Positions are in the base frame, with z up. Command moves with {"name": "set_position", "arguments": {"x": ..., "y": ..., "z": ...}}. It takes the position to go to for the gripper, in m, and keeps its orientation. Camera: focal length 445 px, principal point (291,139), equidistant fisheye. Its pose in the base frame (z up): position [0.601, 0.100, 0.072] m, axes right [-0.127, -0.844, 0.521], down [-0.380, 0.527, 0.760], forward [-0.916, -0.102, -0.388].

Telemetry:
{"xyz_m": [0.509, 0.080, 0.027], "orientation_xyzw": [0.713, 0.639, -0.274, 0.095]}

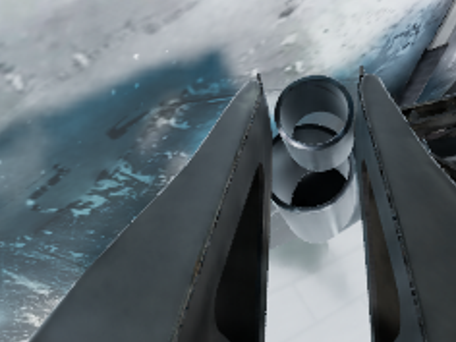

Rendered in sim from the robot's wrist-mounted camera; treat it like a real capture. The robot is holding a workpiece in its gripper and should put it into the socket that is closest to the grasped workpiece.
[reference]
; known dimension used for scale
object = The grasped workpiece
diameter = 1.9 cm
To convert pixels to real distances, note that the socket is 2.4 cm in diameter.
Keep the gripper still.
{"name": "set_position", "arguments": {"x": 0.509, "y": 0.080, "z": 0.027}}
